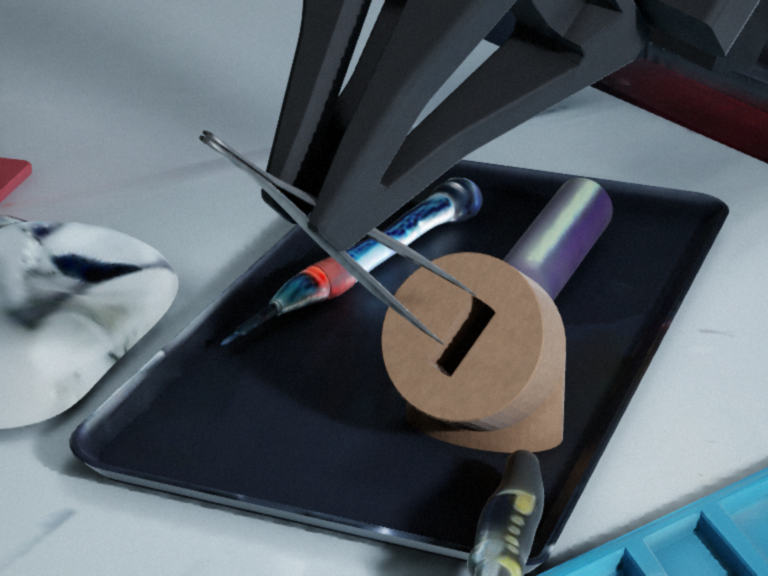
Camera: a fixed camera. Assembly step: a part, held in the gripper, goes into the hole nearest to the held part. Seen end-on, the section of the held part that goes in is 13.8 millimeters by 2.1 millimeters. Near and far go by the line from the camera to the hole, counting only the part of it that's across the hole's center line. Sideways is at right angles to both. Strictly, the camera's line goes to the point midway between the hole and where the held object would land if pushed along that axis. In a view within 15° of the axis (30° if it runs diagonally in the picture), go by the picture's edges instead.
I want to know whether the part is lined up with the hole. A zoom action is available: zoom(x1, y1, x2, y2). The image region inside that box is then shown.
zoom(360, 220, 550, 410)
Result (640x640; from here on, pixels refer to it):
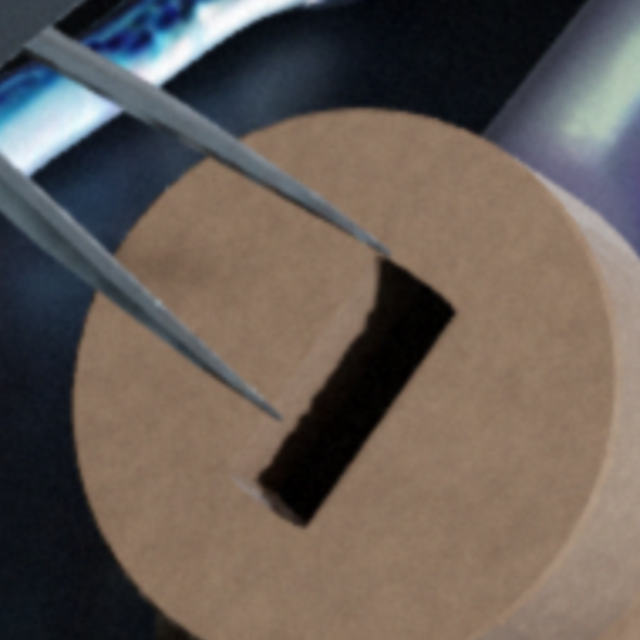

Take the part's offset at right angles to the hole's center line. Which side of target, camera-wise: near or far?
Near.

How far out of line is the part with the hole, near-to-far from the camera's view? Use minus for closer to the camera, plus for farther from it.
-2.1 mm

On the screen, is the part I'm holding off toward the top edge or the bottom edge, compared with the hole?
top

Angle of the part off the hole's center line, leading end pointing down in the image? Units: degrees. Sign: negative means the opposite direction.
+3.1

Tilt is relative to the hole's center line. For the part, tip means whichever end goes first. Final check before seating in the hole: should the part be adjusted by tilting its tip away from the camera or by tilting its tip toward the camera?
It should be adjusted by tilting its tip 2.9° away from the camera.

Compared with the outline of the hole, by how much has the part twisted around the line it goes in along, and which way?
Anticlockwise, 2.7°.

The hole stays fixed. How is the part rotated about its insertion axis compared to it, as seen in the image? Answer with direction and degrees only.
counterclockwise 2.7 degrees

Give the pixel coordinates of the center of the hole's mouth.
(340, 391)

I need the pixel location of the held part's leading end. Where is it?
(334, 336)

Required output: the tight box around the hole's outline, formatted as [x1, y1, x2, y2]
[222, 250, 459, 533]

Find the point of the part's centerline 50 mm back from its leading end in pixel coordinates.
(72, 145)

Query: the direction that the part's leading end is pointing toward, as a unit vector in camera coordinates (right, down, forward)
[0.35, 0.25, 0.90]

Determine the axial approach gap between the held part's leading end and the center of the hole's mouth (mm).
12.0 mm

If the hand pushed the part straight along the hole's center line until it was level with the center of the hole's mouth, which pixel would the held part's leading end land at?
(387, 364)
